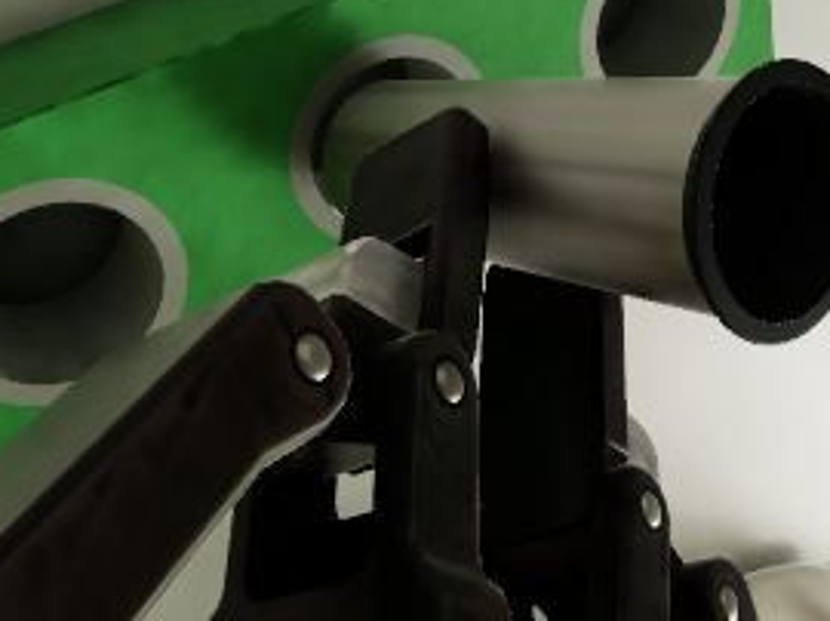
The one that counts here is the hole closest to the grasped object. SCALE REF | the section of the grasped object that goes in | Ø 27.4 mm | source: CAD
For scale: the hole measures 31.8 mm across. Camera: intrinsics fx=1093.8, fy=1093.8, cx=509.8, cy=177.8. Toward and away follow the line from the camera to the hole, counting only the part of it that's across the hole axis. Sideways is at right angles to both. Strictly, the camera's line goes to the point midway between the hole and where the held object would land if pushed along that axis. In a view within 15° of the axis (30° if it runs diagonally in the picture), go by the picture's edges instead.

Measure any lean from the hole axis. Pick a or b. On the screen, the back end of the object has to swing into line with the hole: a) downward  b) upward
a

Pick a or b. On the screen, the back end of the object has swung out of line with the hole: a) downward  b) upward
b

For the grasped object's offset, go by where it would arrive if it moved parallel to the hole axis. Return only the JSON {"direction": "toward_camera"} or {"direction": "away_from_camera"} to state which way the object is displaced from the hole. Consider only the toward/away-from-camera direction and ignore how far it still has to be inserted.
{"direction": "toward_camera"}

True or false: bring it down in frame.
False

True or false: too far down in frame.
True

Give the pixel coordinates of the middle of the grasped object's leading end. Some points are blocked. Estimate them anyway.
(389,158)

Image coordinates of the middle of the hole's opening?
(396,144)

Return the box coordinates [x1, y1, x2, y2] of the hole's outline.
[310, 57, 475, 227]

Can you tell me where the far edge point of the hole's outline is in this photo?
(452,189)

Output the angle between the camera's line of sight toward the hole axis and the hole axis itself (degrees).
34°

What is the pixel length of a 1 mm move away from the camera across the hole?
4.8

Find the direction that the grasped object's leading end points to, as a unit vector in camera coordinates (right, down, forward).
[-0.64, -0.08, 0.76]

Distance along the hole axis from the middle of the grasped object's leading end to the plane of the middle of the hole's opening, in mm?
4.2 mm

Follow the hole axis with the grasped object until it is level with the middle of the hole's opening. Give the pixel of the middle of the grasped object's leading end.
(378,149)

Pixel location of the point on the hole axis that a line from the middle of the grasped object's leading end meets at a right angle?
(406,152)
